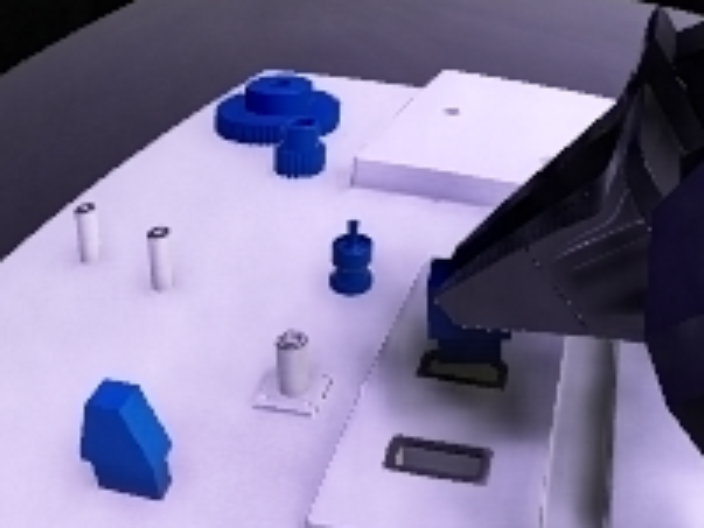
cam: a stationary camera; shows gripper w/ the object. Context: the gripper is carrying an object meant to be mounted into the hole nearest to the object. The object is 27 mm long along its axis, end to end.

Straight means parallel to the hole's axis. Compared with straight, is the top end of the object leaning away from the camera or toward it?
Toward
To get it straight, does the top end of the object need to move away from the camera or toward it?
Away
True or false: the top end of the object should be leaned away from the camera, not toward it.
True
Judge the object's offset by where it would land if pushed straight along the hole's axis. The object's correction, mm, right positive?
-2 mm
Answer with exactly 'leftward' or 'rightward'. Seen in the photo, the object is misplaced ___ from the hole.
rightward
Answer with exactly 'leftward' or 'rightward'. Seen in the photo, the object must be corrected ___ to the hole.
leftward
